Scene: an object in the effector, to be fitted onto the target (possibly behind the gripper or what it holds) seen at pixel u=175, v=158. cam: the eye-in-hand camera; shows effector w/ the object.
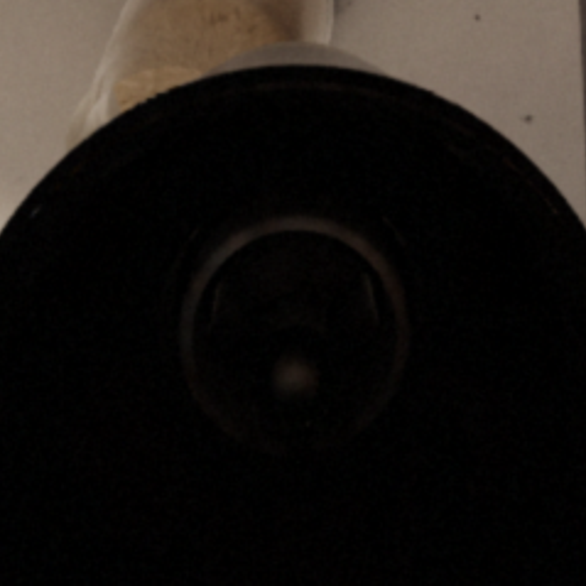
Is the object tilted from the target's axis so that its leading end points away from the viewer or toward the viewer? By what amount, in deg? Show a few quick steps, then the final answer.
If it were straight, the object would be seen about 33° from end-on
It's seen about 22° from end-on
Its back end leans 33 - 22 = 11° toward the viewer, so its leading end points away from the viewer
Answer: Away, 11°
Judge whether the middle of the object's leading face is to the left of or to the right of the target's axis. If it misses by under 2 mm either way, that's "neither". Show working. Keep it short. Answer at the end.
Leading end at [294, 177], target at [175, 158]
Gap along the axis ≈ 5.2 mm
Pushed straight on, it lands at [295, 160]
Its miss has a component of 117.8 px to the right
Scale that way ≈ 5.49 px/mm
Offset = 117.8 / 5.49 = 21.5 mm
Answer: Right
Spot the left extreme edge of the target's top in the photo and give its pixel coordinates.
[66, 135]
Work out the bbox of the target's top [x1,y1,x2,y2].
[65, 53, 284, 258]
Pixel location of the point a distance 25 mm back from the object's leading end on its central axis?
[294, 252]
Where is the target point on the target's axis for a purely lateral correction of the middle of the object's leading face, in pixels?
[168, 175]
